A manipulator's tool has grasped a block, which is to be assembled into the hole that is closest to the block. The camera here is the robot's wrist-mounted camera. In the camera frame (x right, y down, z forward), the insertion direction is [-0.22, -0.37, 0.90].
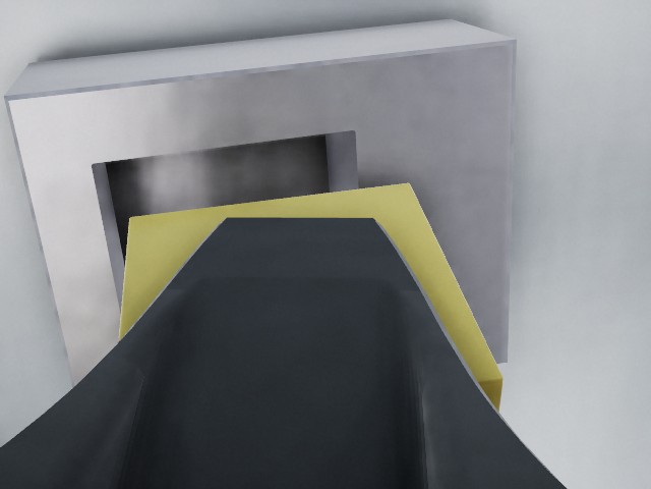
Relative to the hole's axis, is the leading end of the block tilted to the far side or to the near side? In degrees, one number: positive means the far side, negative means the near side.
-11
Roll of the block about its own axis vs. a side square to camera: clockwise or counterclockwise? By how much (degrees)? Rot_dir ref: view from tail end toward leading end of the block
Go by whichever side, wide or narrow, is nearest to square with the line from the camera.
Clockwise, 3 deg
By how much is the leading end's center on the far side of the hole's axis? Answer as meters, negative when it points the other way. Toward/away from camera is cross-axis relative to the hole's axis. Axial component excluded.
+0.0043
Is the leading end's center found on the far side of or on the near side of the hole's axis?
Far side
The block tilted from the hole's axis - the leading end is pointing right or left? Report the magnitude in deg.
Right, 7 deg
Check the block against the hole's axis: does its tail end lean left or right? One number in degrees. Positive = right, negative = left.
-7
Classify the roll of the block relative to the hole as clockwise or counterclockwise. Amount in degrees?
Counterclockwise, 1 deg
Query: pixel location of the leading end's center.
(282, 306)
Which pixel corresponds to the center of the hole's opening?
(241, 265)
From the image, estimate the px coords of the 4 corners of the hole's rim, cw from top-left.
(90, 163), (355, 130), (367, 350), (136, 392)
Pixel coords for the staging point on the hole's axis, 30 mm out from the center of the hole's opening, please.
(269, 357)
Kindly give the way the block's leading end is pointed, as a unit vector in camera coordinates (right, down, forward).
[-0.16, -0.57, 0.81]
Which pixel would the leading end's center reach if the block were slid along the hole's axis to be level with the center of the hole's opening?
(272, 279)
